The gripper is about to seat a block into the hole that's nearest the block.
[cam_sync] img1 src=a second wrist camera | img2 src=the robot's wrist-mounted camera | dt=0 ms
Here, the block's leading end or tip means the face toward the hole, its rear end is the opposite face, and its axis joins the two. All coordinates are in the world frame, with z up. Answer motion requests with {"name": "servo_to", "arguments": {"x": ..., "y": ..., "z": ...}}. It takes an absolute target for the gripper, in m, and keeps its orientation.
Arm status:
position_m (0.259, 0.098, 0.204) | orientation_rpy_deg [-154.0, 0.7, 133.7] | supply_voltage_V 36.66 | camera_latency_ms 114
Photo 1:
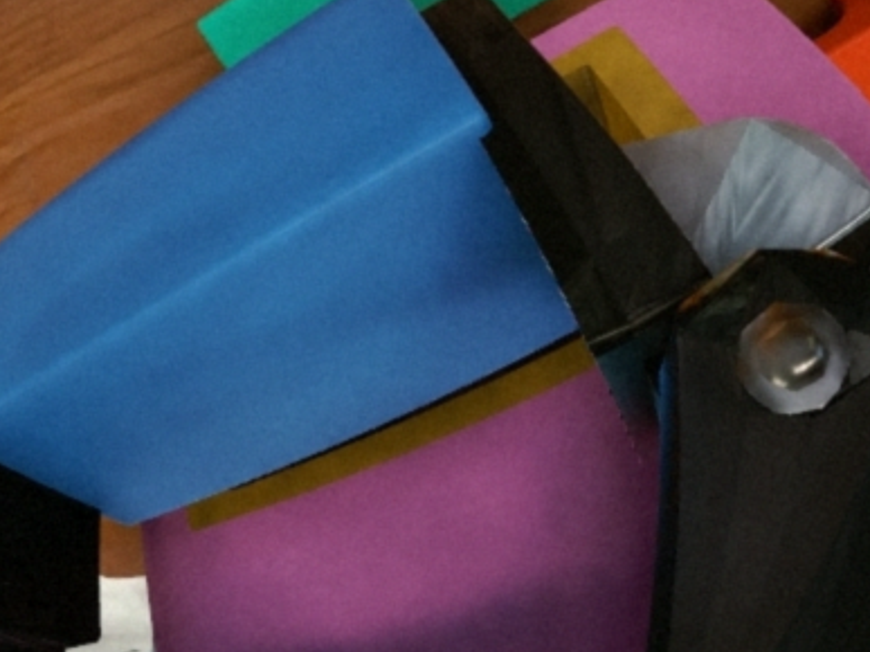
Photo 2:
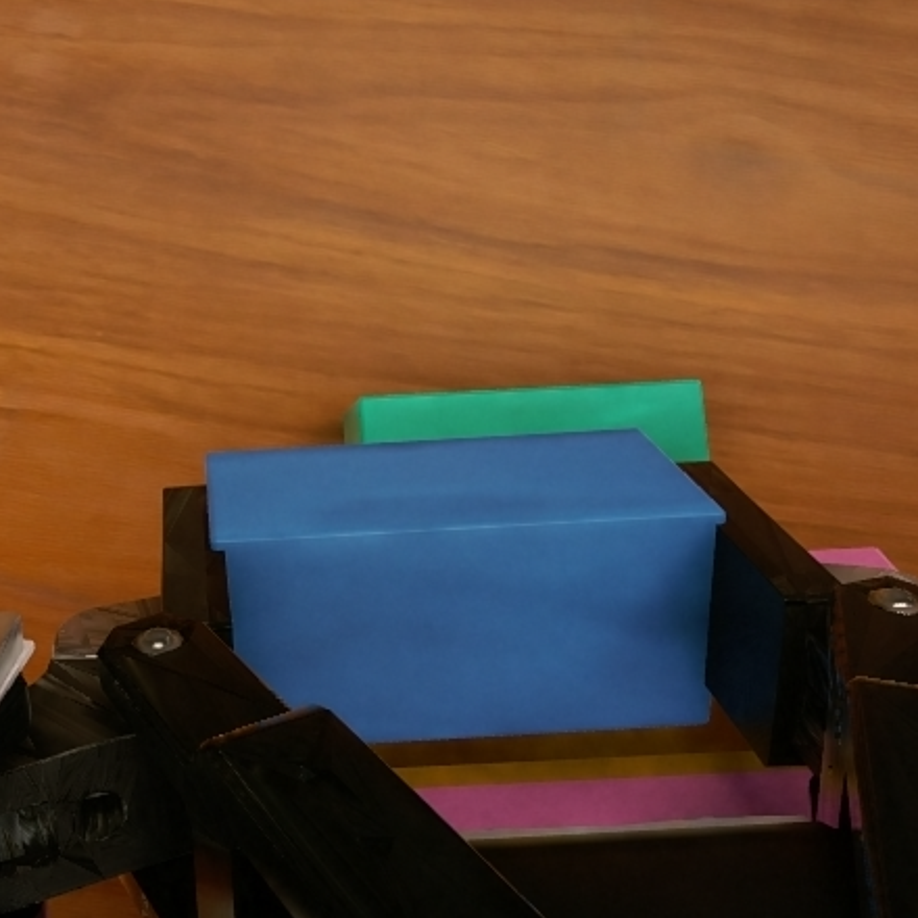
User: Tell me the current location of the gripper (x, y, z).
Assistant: (0.259, 0.098, 0.204)
